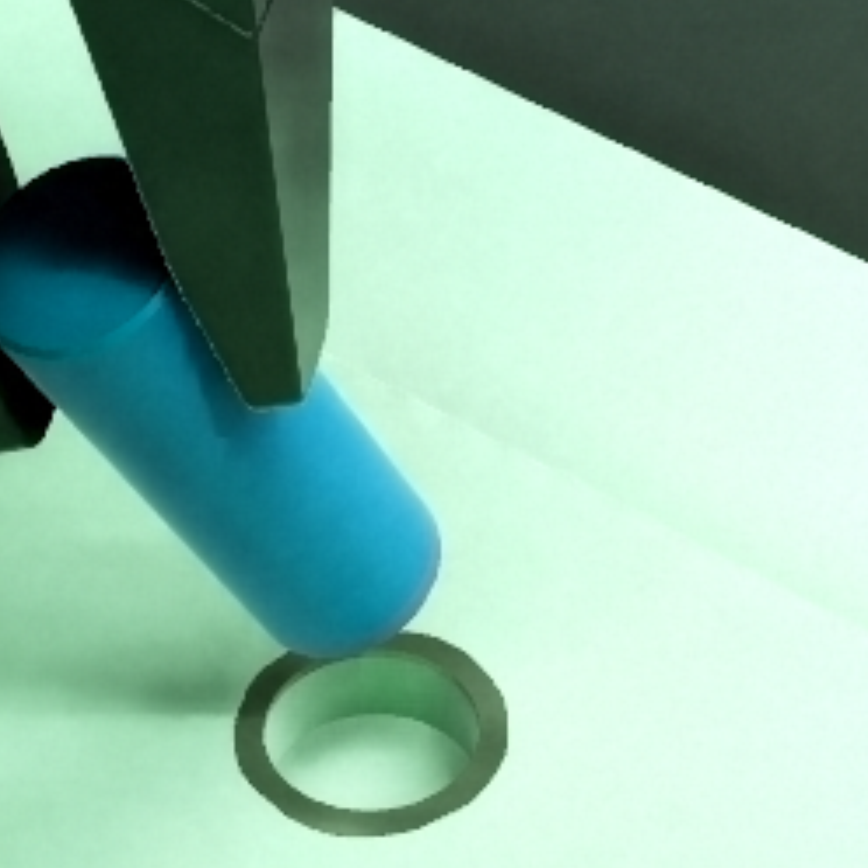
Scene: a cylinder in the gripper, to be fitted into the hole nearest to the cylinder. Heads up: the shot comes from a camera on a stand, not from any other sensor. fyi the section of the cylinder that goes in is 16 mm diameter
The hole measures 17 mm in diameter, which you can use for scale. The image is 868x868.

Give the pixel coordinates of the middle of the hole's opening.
[372, 728]
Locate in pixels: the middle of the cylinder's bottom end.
[347, 568]
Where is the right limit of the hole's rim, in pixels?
[480, 723]
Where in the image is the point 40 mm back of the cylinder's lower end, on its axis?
[134, 322]
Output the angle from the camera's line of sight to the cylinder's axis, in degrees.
34 deg
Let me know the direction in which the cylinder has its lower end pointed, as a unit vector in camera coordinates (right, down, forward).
[0.23, 0.45, 0.86]
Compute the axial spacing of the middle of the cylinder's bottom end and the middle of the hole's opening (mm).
12.3 mm
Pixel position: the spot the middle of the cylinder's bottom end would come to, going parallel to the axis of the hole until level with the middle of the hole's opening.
[350, 673]
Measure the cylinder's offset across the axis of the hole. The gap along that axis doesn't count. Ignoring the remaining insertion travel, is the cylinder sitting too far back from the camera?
Yes.
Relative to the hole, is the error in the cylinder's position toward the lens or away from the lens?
Away from the lens
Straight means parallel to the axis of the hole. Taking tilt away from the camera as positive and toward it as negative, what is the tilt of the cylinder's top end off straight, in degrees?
-16°
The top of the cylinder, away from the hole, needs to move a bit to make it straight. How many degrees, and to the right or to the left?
21° to the right
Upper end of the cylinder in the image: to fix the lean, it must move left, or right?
right
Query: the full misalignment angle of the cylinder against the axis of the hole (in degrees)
26 deg
